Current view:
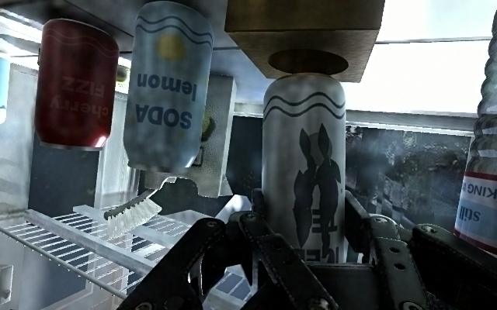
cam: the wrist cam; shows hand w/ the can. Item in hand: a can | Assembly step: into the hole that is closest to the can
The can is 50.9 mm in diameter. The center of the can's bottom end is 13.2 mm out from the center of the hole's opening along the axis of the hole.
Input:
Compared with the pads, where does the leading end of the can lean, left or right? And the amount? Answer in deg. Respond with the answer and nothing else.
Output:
0°
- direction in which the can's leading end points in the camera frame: [0.02, -1.00, 0.03]
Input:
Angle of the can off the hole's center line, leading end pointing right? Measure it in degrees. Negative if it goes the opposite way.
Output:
-7
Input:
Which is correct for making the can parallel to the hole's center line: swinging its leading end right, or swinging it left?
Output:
right
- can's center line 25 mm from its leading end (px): (302, 121)
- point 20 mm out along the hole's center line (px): (302, 95)
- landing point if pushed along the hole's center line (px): (306, 62)
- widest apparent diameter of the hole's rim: 81 px
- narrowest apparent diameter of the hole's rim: 27 px
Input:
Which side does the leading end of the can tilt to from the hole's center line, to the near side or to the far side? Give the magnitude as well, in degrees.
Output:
3° to the far side
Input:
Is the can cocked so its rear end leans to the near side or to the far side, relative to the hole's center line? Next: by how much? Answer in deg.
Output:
3° to the near side
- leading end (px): (303, 83)
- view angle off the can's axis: 72°
